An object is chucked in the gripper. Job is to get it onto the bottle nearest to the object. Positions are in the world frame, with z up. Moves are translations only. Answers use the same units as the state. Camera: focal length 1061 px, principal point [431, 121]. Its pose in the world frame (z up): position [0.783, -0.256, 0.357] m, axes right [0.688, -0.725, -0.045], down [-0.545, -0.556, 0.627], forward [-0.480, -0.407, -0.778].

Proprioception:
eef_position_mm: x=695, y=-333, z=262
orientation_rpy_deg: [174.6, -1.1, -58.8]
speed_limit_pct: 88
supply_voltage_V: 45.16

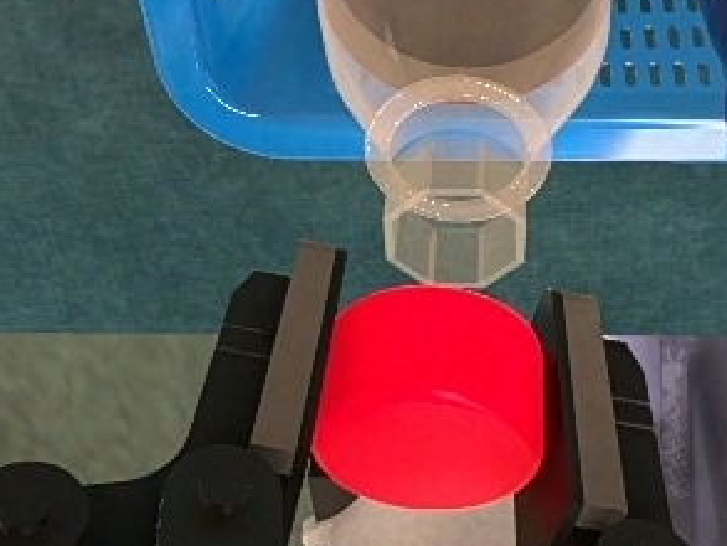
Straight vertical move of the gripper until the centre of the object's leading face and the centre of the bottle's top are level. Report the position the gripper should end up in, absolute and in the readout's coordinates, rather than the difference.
x=695, y=-333, z=235
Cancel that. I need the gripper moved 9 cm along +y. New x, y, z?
x=695, y=-243, z=262
